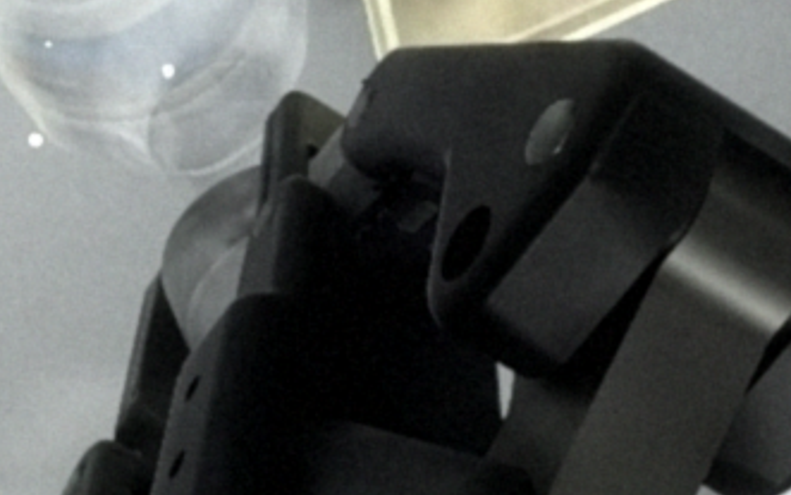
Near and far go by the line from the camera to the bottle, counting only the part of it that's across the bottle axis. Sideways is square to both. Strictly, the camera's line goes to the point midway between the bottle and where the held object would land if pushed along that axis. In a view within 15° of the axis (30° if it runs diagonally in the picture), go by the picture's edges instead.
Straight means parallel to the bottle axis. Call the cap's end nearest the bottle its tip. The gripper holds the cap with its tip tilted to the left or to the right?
The tip is tilted to the right.

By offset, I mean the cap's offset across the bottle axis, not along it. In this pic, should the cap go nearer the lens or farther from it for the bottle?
Farther

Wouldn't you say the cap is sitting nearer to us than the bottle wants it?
Yes

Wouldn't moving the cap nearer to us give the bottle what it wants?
No

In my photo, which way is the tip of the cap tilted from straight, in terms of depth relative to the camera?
Toward the camera

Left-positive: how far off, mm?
4.3 mm
